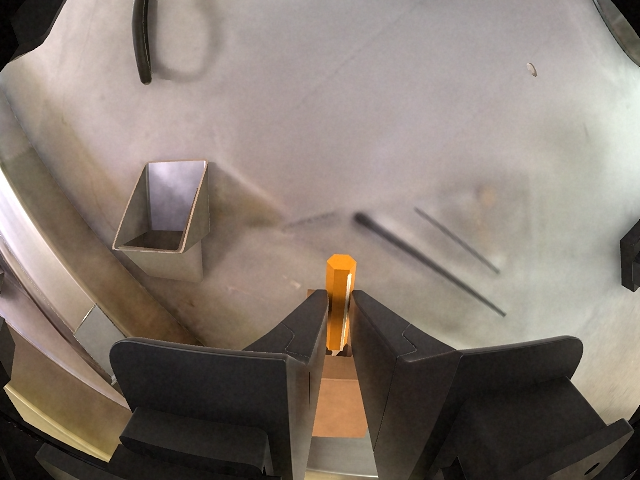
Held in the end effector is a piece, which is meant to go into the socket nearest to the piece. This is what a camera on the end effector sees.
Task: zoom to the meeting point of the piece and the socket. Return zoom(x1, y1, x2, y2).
zoom(260, 290, 400, 430)
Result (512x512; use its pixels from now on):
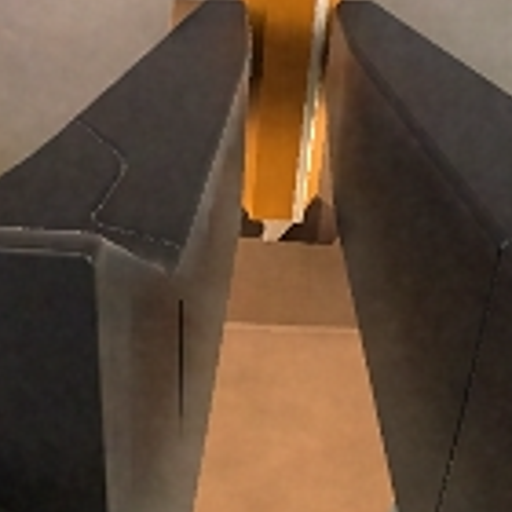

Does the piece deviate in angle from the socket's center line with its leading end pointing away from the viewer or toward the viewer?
away

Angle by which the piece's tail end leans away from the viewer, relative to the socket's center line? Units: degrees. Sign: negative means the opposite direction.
-16

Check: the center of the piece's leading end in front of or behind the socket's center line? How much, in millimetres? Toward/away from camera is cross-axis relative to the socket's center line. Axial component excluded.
8.2 mm in front
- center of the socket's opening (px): (303, 221)
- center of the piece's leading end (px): (268, 242)
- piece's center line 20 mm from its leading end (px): (278, 134)
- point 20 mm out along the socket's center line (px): (320, 89)
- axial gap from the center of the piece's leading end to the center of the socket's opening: 2.1 mm
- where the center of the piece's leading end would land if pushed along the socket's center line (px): (267, 255)
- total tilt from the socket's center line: 16 deg
